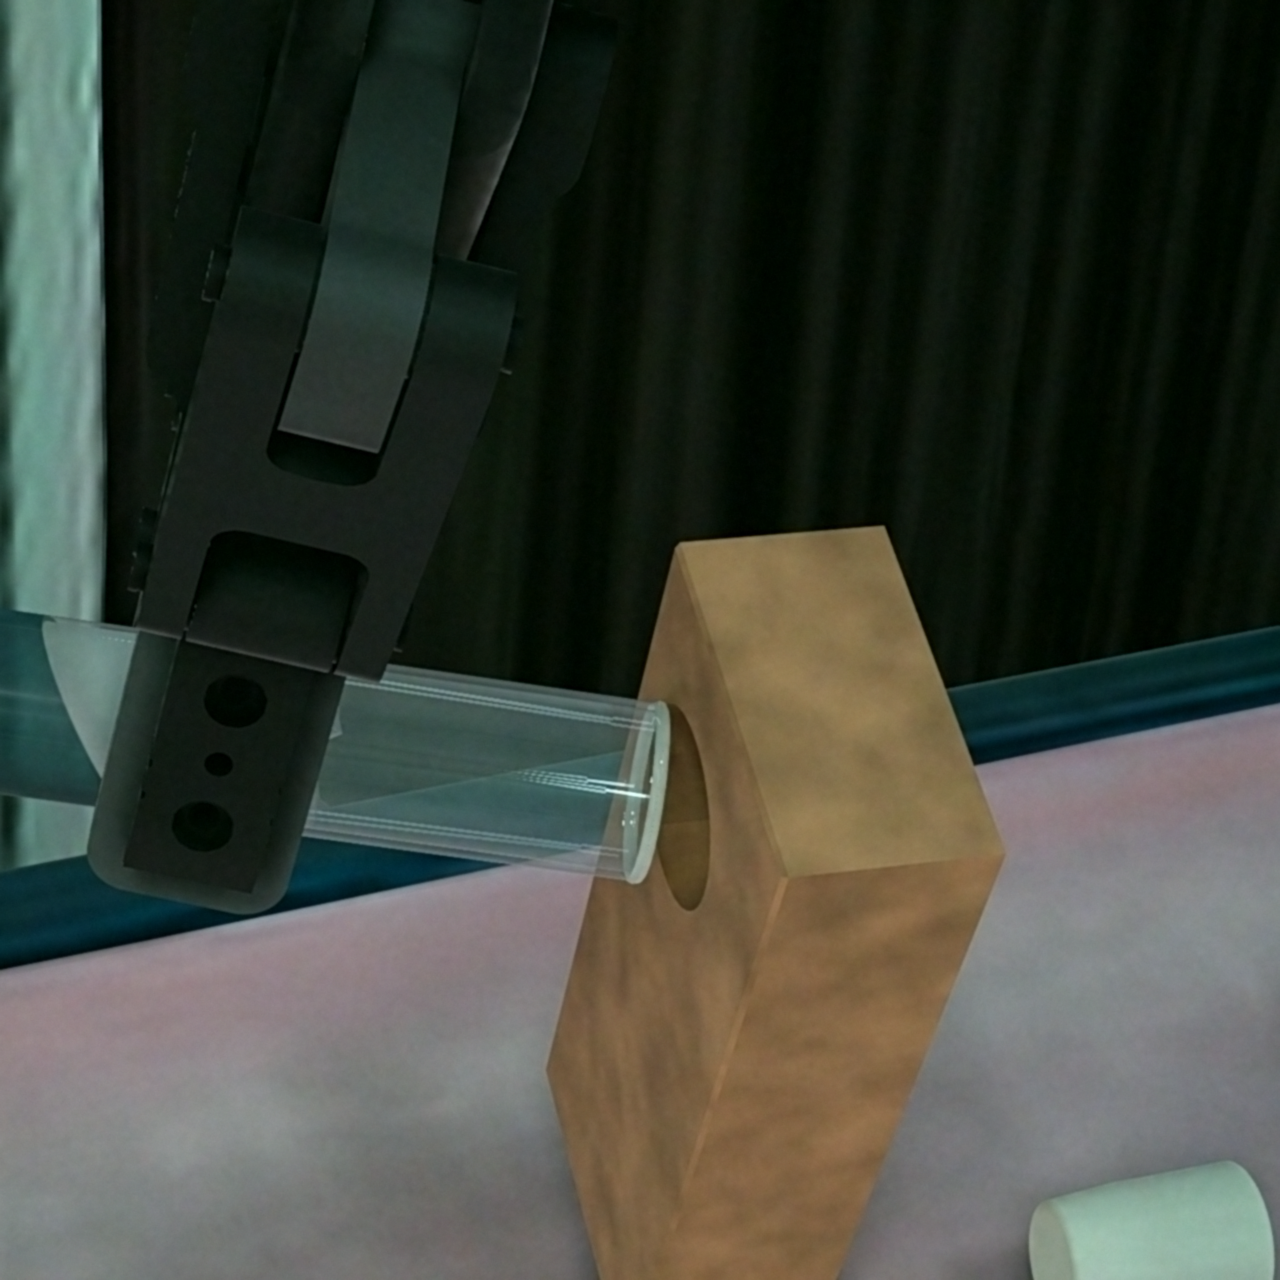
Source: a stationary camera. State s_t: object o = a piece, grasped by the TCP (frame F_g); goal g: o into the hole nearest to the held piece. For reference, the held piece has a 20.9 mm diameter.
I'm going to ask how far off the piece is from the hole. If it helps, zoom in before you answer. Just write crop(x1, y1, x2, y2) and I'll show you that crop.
crop(280, 500, 910, 1130)
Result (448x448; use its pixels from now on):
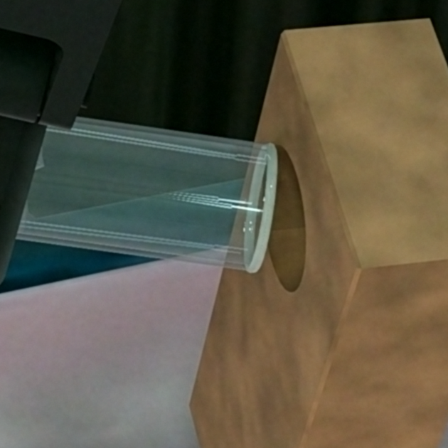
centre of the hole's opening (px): (283,218)
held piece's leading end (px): (265,208)
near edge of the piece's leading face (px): (274,204)
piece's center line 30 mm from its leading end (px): (77,182)
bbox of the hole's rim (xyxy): [262, 144, 306, 292]
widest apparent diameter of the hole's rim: 148 px
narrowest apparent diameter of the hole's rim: 41 px
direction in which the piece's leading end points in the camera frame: [0.98, 0.14, 0.12]
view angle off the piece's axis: 83 deg
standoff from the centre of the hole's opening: 4 mm
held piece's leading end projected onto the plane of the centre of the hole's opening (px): (287,205)
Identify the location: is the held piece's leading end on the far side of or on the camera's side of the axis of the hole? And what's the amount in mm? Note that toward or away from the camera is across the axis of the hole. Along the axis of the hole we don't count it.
camera's side, 3 mm
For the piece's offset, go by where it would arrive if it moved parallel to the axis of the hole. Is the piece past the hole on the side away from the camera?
No
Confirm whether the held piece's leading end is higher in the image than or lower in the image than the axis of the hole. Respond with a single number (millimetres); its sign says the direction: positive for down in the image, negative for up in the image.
-2
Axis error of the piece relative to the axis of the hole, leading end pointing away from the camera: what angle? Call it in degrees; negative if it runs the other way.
-8
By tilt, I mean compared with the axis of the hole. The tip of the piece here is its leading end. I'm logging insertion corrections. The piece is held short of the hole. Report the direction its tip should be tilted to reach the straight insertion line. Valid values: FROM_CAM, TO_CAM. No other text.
FROM_CAM
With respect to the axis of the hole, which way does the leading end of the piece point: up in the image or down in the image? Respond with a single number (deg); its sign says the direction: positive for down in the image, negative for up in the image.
14
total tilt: 16 deg
